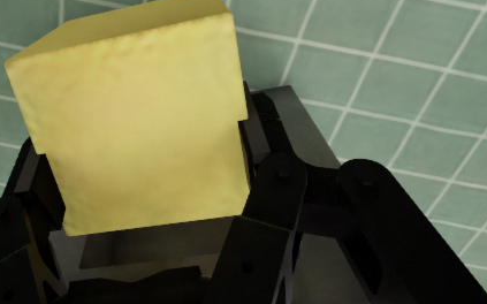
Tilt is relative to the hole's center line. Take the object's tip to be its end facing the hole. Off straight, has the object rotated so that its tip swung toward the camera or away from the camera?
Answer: Toward the camera
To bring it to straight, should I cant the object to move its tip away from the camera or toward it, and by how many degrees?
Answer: Tip away from the camera, 6°
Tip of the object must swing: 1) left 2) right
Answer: 2
